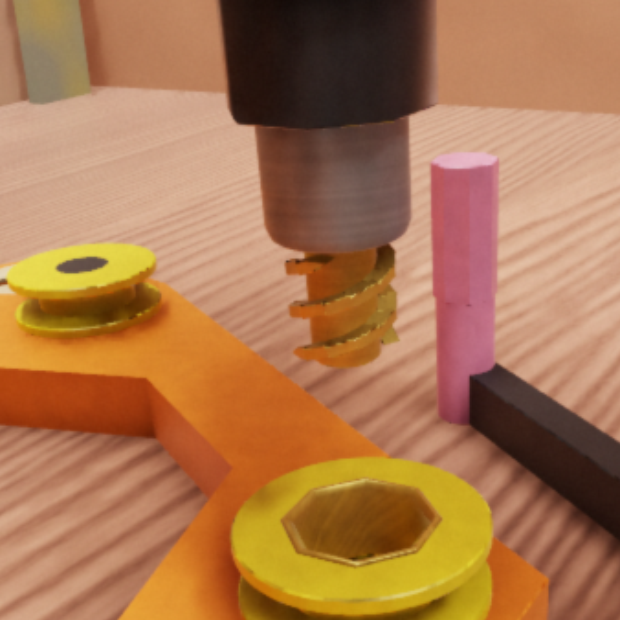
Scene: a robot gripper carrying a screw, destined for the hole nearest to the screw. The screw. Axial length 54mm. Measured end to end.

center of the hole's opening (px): [360, 517]
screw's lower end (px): [346, 354]
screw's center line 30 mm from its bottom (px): [329, 84]
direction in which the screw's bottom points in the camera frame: [0.05, 0.88, 0.47]
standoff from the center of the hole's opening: 24 mm
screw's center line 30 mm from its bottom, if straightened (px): [329, 84]
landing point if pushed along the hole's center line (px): [358, 531]

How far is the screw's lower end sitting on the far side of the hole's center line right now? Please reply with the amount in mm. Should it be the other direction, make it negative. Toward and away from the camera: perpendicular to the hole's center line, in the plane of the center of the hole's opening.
-3

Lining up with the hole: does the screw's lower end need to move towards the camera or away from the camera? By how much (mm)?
away, 3 mm

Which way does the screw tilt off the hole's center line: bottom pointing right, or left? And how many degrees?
0 deg
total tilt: 1 deg
